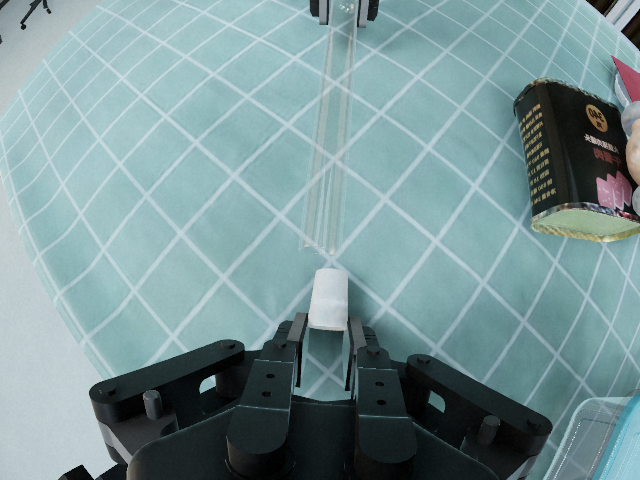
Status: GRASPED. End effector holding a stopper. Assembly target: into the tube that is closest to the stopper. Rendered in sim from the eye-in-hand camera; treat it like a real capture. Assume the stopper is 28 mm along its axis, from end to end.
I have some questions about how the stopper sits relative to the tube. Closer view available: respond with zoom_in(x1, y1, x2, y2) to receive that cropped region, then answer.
zoom_in(240, 210, 360, 330)
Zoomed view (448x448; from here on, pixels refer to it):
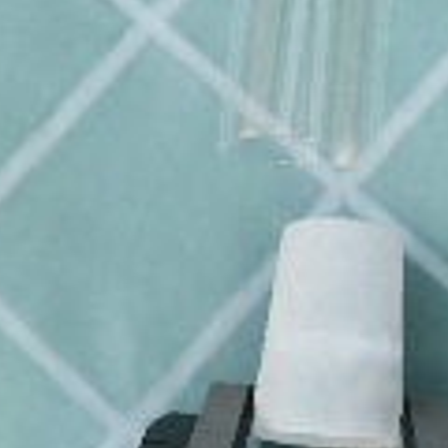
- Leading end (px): [342, 232]
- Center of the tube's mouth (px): [297, 155]
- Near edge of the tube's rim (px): [296, 141]
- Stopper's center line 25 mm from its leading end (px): [327, 419]
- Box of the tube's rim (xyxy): [225, 140, 369, 169]
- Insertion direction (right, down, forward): [0.10, -0.97, 0.21]
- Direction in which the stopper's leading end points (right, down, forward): [0.09, -0.93, 0.36]
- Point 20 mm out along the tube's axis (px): [281, 315]
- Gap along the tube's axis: 7.7 mm
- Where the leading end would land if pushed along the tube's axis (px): [348, 176]
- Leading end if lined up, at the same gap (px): [291, 216]
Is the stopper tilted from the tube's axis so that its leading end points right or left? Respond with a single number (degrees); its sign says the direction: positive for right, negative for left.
0
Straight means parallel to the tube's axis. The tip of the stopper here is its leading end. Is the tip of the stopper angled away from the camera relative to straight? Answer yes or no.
yes
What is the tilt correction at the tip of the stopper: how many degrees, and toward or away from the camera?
9° toward the camera
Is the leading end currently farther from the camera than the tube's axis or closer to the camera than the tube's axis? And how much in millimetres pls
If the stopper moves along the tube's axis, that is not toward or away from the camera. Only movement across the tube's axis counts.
Hard to tell from this view: probably between 3.0 mm farther and 14.0 mm farther. I'd look again from closer, or from another side.
